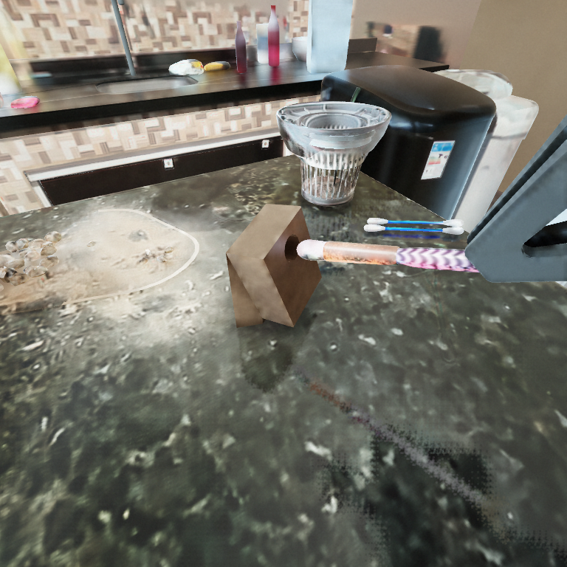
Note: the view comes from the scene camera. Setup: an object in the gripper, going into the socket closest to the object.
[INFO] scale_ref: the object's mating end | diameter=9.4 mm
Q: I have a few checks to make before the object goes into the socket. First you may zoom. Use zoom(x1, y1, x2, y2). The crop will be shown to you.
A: zoom(260, 190, 360, 290)
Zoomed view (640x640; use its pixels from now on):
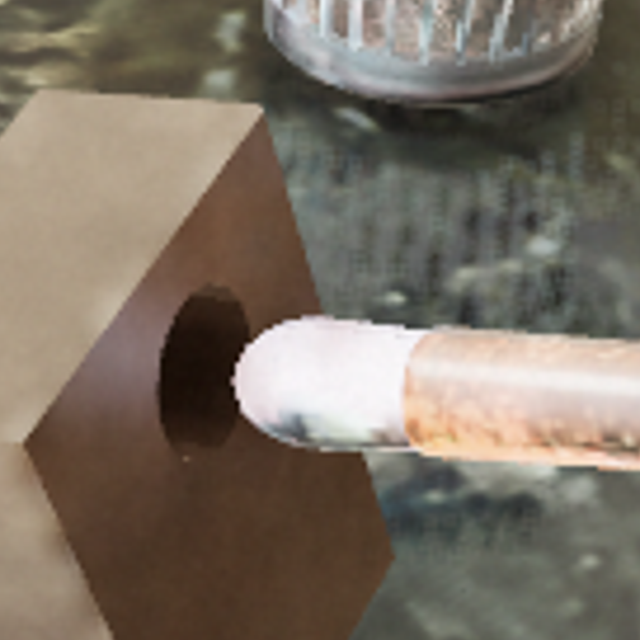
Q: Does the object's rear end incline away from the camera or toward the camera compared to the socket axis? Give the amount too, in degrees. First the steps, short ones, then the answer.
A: If it were straight, the object would be seen about 60° from end-on
It's seen about 59° from end-on
Its rear end leans 60 - 59 = 1° toward the camera, so its leading end points away from the camera
Answer: toward, 1 deg
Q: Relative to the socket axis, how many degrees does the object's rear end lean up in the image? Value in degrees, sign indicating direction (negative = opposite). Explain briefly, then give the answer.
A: Leading end at [241, 378]
20 mm back along its center line: [487, 395]
If it were straight, that would be at [488, 415]
The difference has a component of 19.4 px up in the image
At about 14.54 px/mm, that's 19.4 / 14.54 = 1.3 mm
Its rear end leans asin(1.3 / 20) = 4° that way, so its leading end points down in the image
Answer: 4
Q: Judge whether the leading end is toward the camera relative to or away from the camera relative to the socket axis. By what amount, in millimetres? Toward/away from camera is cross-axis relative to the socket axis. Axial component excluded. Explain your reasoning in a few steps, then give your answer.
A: Leading end at [241, 378], socket at [205, 373]
Gap along the axis ≈ 2.9 mm
Pushed straight in, it lands at [208, 373]
Its miss has a component of 2.4 px away from the camera
Scale that way ≈ 6.75 px/mm
Offset = 2.4 / 6.75 = 0.4 mm
Answer: away, 0.4 mm
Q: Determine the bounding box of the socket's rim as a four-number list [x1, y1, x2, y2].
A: [156, 282, 251, 461]
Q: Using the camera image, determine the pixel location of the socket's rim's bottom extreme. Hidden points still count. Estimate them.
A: [192, 462]
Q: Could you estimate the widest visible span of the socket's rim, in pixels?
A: 179 px
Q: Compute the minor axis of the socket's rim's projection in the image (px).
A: 90 px
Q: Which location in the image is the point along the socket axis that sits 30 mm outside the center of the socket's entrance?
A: [584, 430]
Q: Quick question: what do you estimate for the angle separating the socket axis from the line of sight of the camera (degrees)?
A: 59 deg
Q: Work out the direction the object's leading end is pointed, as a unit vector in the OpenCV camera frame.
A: [-0.83, -0.12, 0.55]
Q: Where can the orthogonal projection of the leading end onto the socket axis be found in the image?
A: [238, 378]
